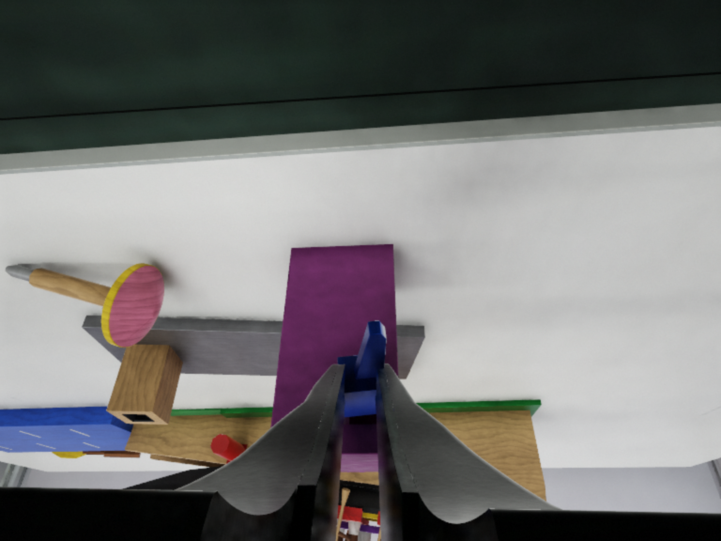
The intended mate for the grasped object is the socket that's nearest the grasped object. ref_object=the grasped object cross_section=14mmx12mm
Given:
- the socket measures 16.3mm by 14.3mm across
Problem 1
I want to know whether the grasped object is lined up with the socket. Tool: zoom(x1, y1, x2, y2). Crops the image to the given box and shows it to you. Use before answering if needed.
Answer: zoom(310, 320, 430, 440)
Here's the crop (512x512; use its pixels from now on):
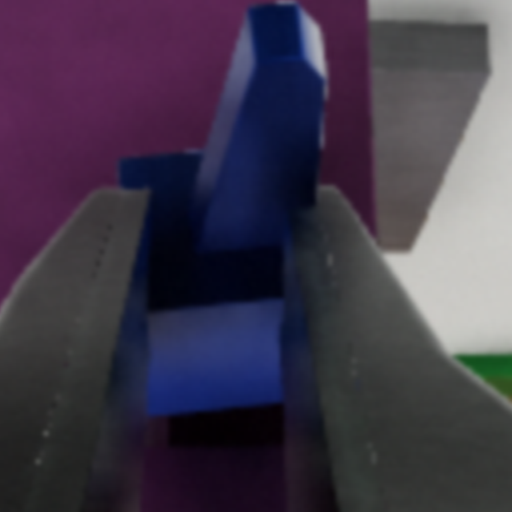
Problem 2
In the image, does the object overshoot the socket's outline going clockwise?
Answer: No.
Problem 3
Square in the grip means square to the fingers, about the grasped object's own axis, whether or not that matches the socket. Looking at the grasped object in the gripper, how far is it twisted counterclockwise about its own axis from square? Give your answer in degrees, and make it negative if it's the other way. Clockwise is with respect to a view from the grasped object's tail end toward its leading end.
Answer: 7
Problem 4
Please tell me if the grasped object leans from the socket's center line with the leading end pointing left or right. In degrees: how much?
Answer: 4° left
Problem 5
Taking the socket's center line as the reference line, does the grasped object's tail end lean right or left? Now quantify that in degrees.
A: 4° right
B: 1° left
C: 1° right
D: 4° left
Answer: A
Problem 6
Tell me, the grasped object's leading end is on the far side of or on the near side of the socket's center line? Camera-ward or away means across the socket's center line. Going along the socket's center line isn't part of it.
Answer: Far side
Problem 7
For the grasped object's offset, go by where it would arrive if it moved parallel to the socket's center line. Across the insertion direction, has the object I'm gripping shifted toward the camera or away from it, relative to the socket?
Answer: It has shifted away from the camera.
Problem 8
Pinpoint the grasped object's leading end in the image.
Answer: (221, 337)
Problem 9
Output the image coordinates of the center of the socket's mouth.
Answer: (226, 358)
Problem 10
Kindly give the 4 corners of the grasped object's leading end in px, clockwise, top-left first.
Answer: (135, 277), (294, 260), (312, 400), (145, 417)
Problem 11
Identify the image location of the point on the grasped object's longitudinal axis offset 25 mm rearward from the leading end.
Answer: (217, 233)
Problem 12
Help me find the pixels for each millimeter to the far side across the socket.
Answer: 11.8
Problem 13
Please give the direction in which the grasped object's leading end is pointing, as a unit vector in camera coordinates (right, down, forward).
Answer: [0.02, 0.55, 0.83]
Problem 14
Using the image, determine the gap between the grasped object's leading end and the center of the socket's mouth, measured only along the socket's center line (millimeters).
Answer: 0.7
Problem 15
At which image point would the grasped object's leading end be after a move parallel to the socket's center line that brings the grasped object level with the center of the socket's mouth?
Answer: (222, 340)
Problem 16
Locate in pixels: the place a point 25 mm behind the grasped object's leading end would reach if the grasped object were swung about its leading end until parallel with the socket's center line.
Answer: (197, 238)
